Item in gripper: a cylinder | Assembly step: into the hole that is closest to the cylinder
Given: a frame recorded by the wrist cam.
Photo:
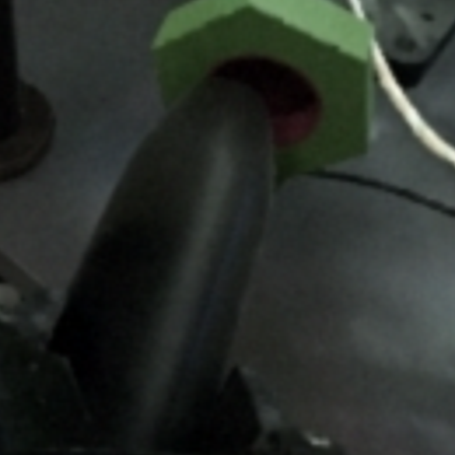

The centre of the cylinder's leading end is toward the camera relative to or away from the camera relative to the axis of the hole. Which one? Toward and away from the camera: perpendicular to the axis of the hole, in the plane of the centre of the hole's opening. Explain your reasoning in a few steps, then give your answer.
Leading end at [227, 109], hole at [260, 103]
Gap along the axis ≈ 2.0 mm
Pushed straight in, it lands at [229, 104]
Its miss has a component of 11.3 px away from the camera
Scale that way ≈ 2.5 px/mm
Offset = 11.3 / 2.5 = 4.5 mm
So: Away
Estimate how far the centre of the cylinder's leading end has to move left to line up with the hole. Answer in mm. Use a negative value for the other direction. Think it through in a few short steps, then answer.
Leading end at [227, 109], hole at [260, 103]
Gap along the axis ≈ 2.0 mm
Pushed straight in, it lands at [229, 104]
Its miss has a component of 29.5 px left
Scale that way ≈ 3.55 px/mm
Offset = 29.5 / 3.55 = 8.3 mm
So: -8.3
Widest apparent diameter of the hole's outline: 115 px
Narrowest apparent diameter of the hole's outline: 83 px
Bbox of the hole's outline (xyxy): [204, 58, 317, 144]
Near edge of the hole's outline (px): [275, 61]
